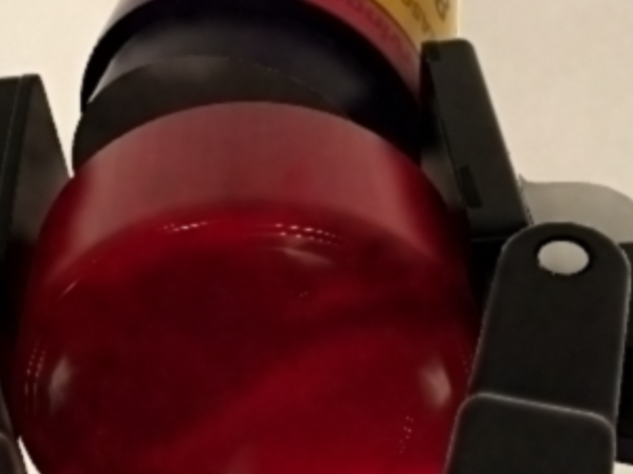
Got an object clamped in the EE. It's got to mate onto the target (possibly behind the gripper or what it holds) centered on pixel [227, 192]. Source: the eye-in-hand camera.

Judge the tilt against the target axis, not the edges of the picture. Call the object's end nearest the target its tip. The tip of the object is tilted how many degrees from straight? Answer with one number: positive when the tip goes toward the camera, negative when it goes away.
-12.6°
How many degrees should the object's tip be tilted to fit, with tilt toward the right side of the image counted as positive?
11.1°
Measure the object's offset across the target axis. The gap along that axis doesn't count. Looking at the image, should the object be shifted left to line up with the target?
Yes
